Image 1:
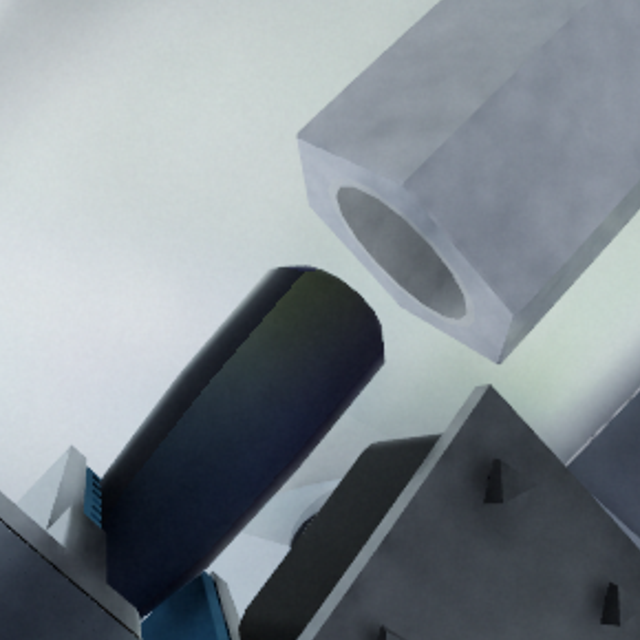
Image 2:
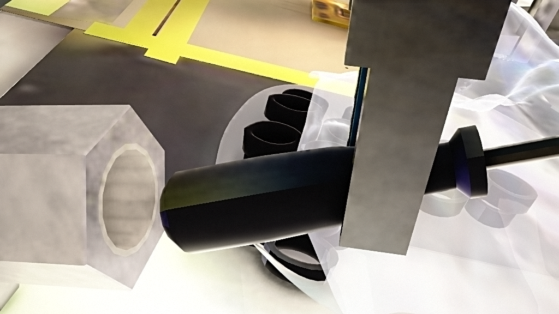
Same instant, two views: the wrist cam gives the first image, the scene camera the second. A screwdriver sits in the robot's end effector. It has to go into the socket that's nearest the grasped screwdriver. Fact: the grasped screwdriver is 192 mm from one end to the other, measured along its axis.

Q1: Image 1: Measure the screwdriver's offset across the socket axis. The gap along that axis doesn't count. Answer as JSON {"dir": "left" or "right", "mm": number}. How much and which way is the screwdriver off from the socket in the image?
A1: {"dir": "left", "mm": 1.5}
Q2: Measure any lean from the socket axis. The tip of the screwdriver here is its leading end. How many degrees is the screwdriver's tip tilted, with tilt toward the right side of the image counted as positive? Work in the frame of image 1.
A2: -4°
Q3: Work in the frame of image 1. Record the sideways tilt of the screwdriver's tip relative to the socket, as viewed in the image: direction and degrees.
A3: Left, 4°
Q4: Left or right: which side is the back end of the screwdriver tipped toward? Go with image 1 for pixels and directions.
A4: Right
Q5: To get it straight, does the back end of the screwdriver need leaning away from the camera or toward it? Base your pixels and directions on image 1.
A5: Away from the camera
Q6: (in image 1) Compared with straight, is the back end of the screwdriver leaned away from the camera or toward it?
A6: Toward the camera
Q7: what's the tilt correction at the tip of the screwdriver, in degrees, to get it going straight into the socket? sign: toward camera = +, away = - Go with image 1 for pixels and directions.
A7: +12°
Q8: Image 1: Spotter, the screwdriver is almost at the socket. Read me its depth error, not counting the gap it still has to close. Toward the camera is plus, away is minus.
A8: -4.6 mm
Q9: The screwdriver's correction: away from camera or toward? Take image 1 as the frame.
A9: Toward the camera.
